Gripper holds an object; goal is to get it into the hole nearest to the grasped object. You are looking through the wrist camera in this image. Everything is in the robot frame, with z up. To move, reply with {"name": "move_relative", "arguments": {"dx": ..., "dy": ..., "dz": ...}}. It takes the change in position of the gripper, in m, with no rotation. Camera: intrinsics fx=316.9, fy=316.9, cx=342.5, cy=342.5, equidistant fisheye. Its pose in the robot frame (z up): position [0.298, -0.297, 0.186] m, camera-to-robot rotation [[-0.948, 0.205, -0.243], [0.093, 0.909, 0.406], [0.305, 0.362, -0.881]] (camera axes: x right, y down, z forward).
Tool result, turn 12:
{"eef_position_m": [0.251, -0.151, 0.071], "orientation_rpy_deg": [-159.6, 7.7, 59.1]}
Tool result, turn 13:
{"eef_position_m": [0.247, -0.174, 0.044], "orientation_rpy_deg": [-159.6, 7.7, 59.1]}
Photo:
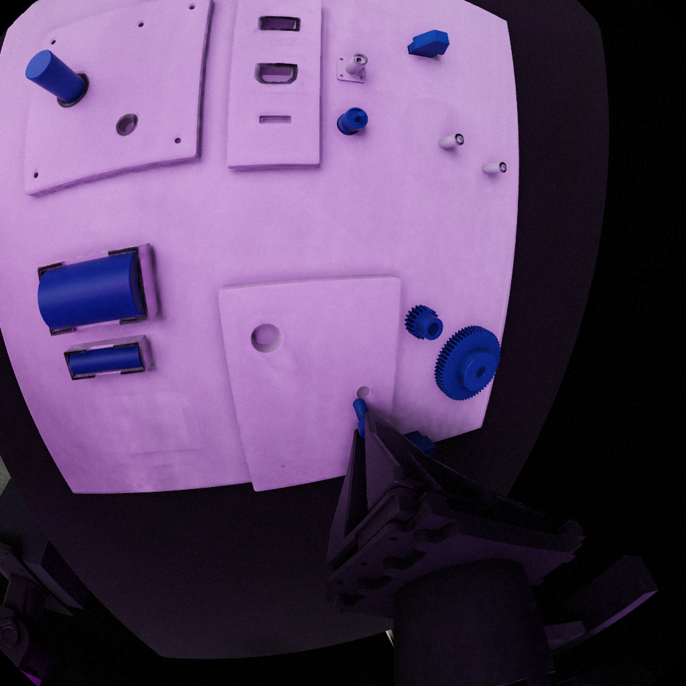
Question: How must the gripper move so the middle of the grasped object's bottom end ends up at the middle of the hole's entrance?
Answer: {"name": "move_relative", "arguments": {"dx": -0.005, "dy": -0.005, "dz": -0.003}}

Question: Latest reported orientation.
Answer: [-159.6, 7.7, 59.1]

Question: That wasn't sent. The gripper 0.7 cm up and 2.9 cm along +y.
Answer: {"name": "move_relative", "arguments": {"dx": 0.000, "dy": 0.029, "dz": 0.007}}
